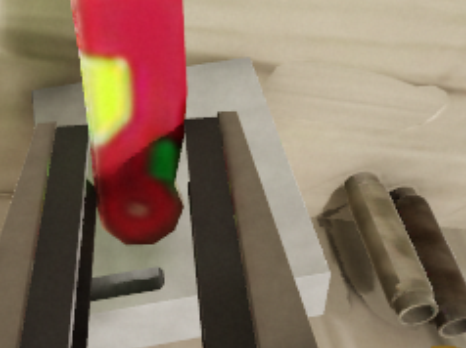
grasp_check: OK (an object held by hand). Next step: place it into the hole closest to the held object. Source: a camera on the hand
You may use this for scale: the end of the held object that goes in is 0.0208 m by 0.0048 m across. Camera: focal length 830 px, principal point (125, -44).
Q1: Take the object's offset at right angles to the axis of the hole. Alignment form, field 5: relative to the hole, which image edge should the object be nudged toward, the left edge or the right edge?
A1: Left edge
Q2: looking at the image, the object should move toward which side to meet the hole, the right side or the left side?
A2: the left side
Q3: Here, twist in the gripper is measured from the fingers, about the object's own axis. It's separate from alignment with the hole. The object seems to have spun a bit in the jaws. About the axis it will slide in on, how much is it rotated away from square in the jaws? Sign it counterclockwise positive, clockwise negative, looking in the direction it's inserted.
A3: 6°
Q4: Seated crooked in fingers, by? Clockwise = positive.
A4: -6°
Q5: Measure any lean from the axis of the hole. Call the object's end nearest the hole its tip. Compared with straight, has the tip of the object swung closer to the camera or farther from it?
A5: closer
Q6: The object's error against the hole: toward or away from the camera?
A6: Toward
